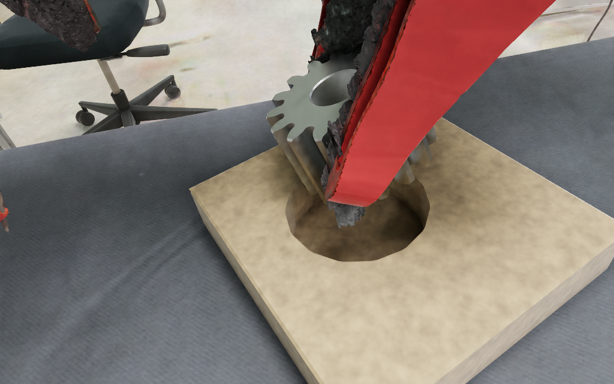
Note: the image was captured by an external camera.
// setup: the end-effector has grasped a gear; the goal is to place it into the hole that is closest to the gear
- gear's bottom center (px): [366, 154]
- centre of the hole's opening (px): [355, 203]
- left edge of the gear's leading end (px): [303, 173]
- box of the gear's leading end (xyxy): [303, 109, 437, 207]
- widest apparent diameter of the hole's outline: 143 px
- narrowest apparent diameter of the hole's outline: 104 px
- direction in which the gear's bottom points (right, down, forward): [0.41, 0.66, 0.63]
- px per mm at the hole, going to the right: 3.4
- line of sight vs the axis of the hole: 43.7°
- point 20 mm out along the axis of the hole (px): [352, 152]
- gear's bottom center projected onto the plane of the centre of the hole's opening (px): [367, 175]
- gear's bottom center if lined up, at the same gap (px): [354, 182]
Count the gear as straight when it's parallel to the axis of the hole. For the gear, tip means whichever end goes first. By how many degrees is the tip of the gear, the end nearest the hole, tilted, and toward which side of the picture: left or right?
17.0° to the right
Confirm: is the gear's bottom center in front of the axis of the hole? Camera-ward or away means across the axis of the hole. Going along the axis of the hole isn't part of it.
no
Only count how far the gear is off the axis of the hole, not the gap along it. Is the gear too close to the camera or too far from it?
Too far
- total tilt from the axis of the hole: 17.0°
